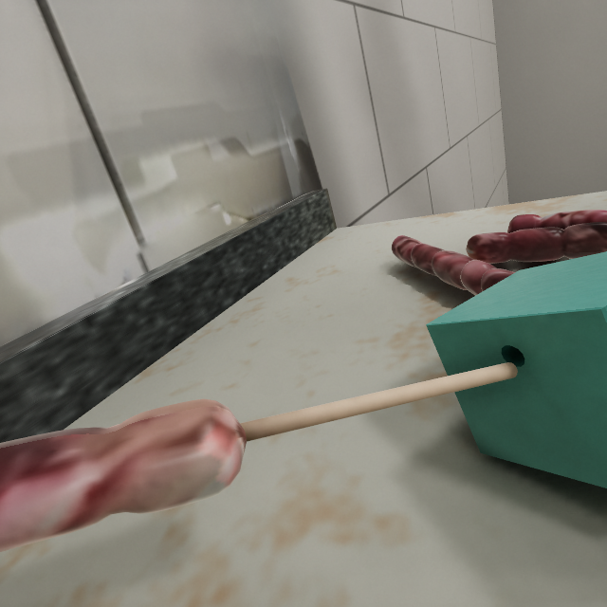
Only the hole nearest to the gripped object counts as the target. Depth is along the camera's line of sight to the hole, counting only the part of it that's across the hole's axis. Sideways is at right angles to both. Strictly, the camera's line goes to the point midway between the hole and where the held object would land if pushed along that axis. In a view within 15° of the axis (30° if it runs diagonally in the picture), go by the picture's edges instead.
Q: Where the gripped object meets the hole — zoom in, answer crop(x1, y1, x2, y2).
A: crop(410, 290, 570, 450)
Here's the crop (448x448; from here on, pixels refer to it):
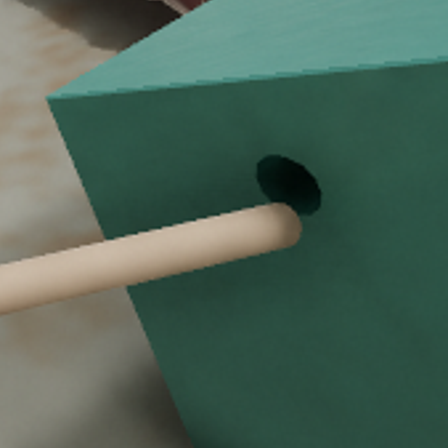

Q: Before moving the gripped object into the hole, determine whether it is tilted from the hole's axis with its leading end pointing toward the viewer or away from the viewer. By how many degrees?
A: 0.0°

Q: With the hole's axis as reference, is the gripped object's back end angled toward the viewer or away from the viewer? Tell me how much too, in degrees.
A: 0.0°

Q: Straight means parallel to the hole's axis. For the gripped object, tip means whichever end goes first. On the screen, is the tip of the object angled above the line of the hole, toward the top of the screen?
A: No

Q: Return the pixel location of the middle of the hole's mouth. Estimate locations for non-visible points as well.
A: (287, 185)

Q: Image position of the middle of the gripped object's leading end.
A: (288, 223)

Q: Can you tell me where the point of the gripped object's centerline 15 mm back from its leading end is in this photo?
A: (155, 256)

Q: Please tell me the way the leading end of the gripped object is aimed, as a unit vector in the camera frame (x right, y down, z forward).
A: [0.95, -0.16, 0.27]

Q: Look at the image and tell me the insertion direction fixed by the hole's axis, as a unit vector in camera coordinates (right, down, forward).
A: [0.83, -0.39, 0.40]

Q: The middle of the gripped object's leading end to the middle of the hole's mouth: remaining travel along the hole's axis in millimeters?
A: 2.9 mm

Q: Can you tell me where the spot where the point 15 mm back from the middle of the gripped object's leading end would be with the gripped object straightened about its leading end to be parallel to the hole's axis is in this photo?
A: (183, 299)

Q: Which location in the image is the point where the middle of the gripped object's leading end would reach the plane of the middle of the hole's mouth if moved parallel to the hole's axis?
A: (307, 209)

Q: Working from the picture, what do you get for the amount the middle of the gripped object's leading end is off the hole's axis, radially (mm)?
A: 2.8

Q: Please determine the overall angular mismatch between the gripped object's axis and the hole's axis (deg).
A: 16.9
